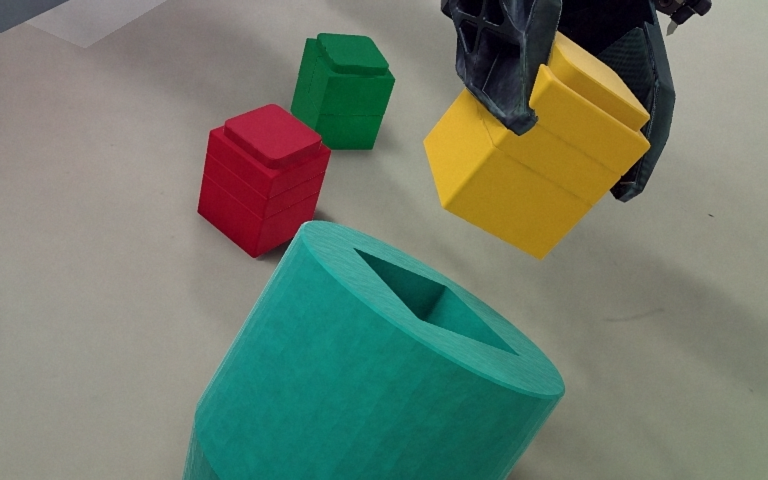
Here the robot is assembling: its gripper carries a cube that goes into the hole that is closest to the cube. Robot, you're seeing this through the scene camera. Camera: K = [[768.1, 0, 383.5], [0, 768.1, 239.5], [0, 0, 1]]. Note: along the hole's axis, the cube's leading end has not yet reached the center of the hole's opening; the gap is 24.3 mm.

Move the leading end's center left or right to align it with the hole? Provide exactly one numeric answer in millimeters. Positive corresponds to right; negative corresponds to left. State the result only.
3.9
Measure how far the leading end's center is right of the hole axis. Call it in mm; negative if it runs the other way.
-3.9
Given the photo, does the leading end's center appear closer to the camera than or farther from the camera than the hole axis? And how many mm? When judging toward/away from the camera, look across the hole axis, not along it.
22.6 mm farther
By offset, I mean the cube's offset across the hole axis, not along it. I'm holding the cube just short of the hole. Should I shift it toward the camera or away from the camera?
I should shift it toward the camera.
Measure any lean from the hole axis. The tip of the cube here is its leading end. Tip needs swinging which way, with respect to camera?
Toward the camera.
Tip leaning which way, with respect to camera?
Away from the camera.
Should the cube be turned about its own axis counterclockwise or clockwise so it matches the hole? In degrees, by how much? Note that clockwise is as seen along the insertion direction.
13 deg counterclockwise
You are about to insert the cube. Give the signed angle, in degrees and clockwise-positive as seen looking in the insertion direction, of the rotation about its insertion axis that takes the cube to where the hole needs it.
-13°
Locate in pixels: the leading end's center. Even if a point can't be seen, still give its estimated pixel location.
(480, 198)
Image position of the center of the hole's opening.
(434, 300)
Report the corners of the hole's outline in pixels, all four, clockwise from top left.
(351, 246), (447, 286), (521, 356), (418, 319)
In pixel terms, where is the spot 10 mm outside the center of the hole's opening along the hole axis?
(457, 265)
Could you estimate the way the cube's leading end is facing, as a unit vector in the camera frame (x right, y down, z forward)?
[-0.56, 0.69, 0.45]
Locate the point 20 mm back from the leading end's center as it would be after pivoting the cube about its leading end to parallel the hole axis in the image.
(522, 131)
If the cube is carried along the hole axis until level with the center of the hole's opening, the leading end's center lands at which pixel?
(431, 277)
